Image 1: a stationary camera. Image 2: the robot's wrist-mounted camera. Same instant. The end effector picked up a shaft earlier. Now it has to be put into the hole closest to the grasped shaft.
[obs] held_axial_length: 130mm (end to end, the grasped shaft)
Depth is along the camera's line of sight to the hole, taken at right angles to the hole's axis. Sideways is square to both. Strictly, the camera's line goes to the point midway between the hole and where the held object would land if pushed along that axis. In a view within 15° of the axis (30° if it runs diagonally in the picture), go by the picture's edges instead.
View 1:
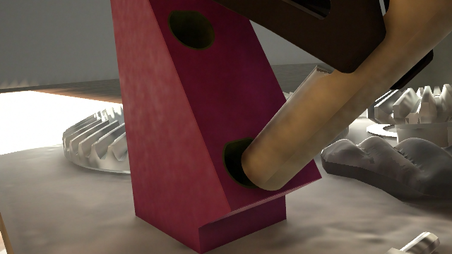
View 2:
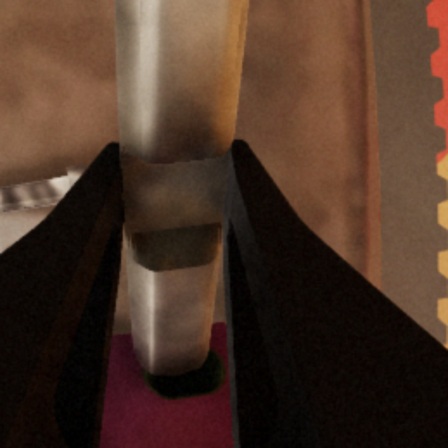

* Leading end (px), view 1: (262, 169)
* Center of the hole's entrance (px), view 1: (247, 161)
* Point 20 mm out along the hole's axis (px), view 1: (276, 141)
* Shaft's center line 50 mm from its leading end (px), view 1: (344, 83)
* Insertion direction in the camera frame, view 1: [-0.48, 0.41, 0.78]
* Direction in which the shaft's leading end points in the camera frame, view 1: [-0.43, 0.59, 0.68]
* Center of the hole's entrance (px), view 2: (184, 370)
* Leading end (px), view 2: (170, 348)
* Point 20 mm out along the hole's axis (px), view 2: (186, 322)
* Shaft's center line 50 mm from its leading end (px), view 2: (173, 236)
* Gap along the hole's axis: 3.5 mm
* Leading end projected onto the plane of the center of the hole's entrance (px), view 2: (170, 356)
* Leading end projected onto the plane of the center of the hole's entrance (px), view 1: (257, 172)
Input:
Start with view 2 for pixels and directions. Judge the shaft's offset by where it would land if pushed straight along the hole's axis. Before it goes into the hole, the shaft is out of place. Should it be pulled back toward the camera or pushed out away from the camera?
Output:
Pulled back
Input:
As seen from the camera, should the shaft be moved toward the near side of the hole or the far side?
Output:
near
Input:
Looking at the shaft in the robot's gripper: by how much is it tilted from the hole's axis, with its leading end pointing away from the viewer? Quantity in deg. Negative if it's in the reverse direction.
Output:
12
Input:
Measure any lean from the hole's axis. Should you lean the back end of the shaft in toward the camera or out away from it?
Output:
away
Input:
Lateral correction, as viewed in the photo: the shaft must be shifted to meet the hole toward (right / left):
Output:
Right
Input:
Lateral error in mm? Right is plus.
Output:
-3.7 mm
